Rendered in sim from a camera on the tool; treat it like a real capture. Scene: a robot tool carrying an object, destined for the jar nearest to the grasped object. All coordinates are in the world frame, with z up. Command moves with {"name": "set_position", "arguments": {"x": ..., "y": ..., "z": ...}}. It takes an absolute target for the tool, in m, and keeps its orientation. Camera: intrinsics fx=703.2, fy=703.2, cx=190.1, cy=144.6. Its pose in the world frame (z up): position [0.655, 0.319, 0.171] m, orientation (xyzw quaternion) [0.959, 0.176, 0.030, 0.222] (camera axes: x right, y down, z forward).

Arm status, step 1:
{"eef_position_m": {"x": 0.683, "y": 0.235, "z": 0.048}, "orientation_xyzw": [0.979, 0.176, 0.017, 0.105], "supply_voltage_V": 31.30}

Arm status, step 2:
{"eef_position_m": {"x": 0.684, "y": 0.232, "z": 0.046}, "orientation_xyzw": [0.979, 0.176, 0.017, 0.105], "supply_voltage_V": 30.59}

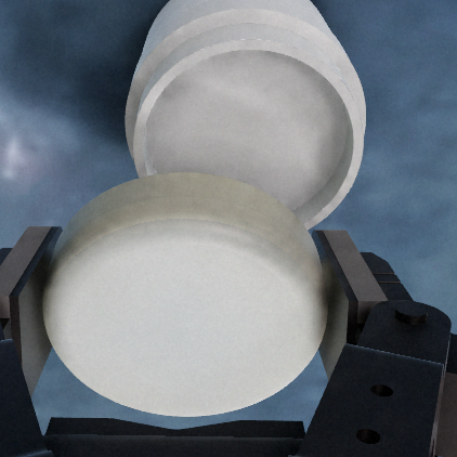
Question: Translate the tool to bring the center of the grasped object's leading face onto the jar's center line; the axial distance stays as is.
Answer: {"name": "set_position", "arguments": {"x": 0.685, "y": 0.263, "z": 0.046}}

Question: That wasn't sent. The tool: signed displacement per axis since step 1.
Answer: {"x": 0.001, "y": -0.003, "z": -0.002}
